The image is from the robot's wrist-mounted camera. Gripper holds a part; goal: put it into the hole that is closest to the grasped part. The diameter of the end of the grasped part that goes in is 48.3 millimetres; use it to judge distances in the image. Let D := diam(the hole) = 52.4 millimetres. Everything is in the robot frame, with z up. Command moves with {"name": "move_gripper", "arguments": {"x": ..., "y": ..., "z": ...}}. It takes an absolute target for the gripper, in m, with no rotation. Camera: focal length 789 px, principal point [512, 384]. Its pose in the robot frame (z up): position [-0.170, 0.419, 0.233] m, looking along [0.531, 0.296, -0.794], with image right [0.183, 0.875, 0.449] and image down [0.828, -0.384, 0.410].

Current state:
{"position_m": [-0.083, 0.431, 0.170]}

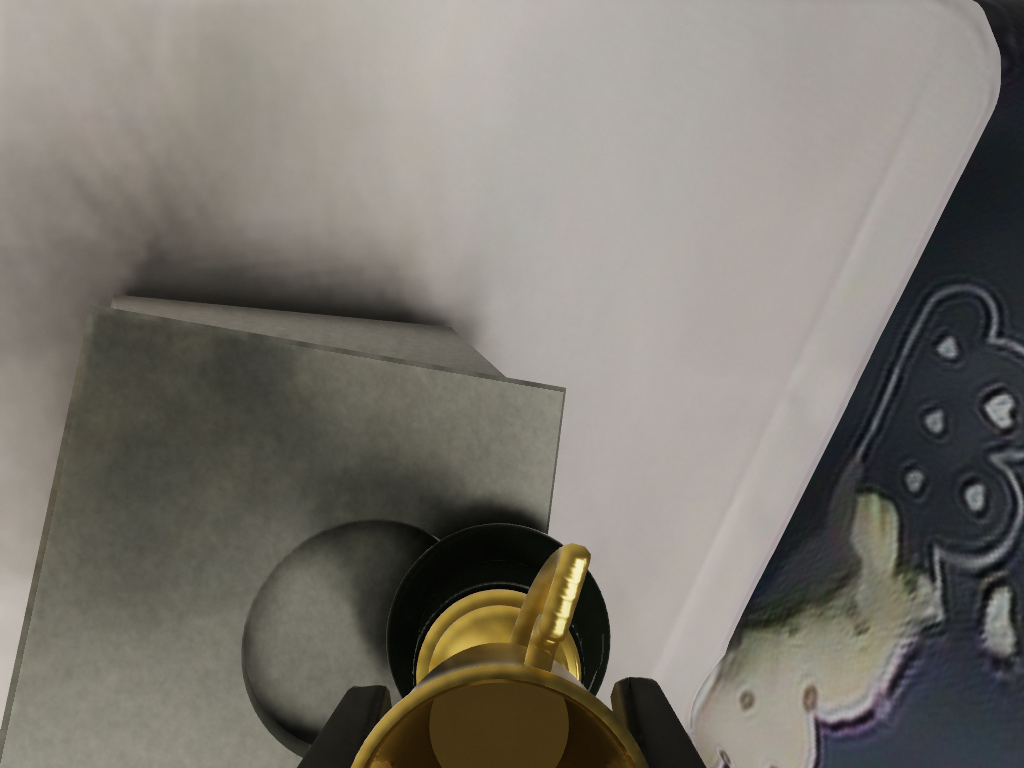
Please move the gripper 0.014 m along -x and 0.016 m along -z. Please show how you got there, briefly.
Now at [-0.083, 0.431, 0.170]
Move by [-0.014, 0.000, -0.016]
x: -0.083 - 0.014 = -0.097
y: 0.431 + 0.000 = 0.431
z: 0.170 - 0.016 = 0.154
Answer: {"name": "move_gripper", "arguments": {"x": -0.097, "y": 0.431, "z": 0.154}}
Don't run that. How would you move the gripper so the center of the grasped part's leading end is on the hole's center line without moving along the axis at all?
{"name": "move_gripper", "arguments": {"x": -0.092, "y": 0.406, "z": 0.165}}
